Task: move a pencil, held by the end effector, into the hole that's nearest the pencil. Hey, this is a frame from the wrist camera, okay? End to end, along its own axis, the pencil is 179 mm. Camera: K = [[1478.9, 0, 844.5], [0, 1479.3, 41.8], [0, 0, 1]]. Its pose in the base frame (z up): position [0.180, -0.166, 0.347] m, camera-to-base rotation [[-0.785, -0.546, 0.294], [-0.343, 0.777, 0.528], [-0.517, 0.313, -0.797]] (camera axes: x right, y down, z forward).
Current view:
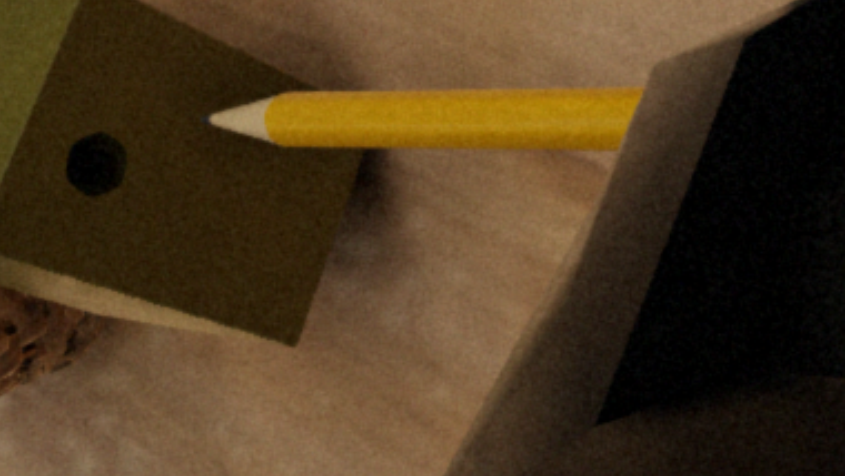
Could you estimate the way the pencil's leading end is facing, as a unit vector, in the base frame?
[0.81, 0.58, 0.06]

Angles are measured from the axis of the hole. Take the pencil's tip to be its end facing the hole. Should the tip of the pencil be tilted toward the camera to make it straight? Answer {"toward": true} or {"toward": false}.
{"toward": false}

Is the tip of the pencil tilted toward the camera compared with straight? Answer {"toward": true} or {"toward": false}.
{"toward": true}

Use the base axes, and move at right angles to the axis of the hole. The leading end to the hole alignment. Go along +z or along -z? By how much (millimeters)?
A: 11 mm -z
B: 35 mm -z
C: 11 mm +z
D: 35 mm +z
C

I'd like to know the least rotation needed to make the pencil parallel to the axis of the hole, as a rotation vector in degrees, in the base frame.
[-2, 3, 0]

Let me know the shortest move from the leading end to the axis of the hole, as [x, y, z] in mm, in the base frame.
[-1.6, 2.2, 11.5]

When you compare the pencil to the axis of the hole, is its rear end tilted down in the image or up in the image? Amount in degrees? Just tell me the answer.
Up, 1°

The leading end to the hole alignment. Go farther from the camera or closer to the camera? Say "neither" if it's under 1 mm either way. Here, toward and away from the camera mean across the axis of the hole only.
Closer

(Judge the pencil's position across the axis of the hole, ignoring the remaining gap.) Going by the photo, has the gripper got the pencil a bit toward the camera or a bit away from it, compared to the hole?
A bit away from the camera, 9 mm.

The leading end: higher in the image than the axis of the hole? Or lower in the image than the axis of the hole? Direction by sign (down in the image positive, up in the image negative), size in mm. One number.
-7

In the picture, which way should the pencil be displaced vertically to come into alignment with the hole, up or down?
Down
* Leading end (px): (200, 119)
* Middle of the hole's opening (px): (97, 164)
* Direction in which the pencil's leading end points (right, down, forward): [-0.87, 0.03, 0.49]
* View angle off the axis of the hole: 30°
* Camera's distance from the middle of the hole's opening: 23.7 cm

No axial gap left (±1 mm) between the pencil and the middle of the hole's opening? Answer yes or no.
No
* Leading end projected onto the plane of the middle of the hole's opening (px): (162, 118)
